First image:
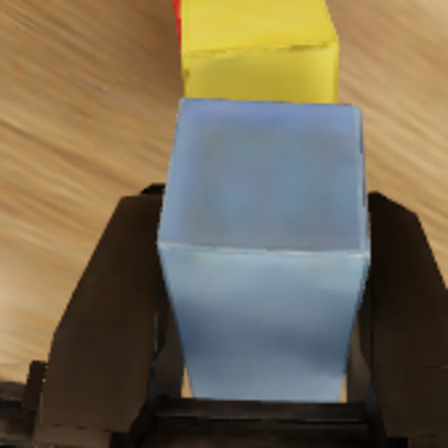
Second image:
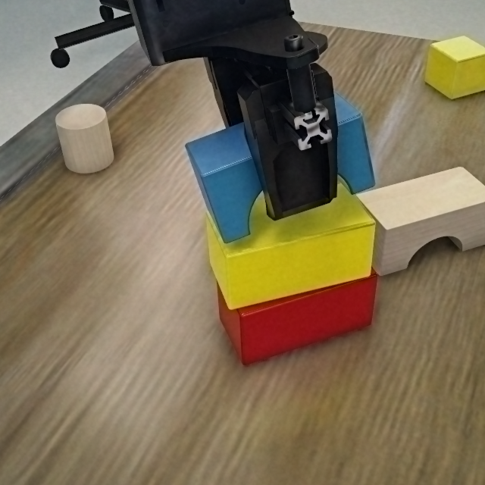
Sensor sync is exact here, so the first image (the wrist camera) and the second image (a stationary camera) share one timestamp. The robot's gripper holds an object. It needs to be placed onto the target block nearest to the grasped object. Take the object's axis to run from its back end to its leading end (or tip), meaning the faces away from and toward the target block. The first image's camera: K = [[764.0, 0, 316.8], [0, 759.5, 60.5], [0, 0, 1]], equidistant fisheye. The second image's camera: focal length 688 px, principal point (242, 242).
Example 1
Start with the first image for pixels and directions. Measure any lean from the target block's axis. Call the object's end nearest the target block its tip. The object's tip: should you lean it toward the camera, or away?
away
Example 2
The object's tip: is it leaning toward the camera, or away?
toward
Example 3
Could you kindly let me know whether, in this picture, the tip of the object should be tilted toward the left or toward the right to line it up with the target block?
The tip should be tilted toward the left.
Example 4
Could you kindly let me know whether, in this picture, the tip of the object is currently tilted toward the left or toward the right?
The tip is tilted toward the right.
